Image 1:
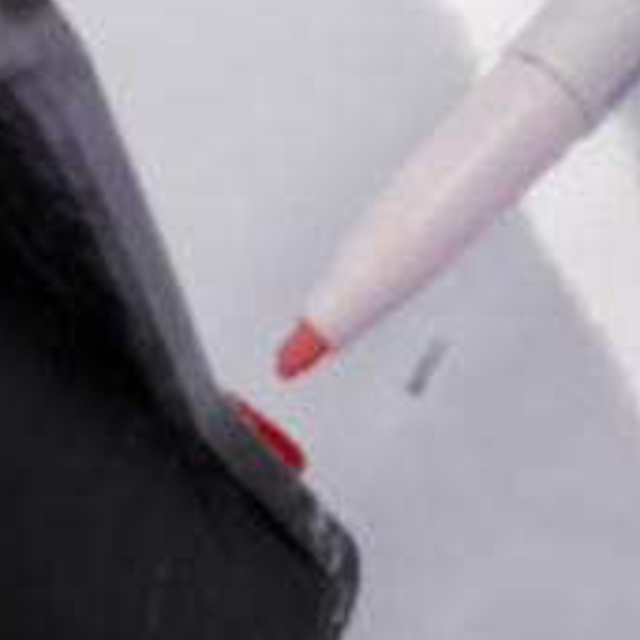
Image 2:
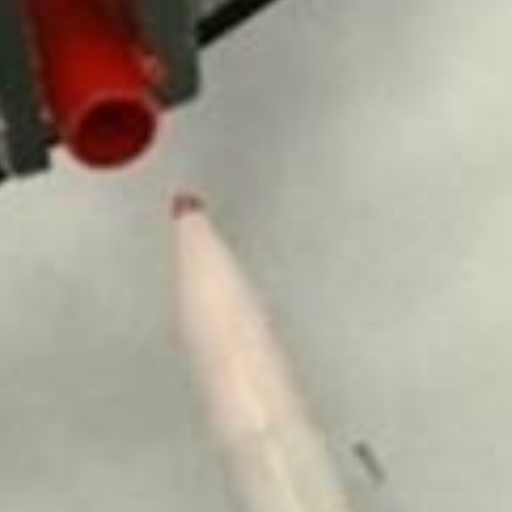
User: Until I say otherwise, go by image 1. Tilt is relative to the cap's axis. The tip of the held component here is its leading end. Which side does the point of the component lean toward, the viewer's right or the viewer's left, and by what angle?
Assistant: The viewer's left, 10°
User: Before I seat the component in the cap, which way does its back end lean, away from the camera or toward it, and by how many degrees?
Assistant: Away from the camera, by 2 degrees.
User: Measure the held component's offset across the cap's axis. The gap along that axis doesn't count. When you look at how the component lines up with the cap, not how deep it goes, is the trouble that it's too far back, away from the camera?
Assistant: Yes
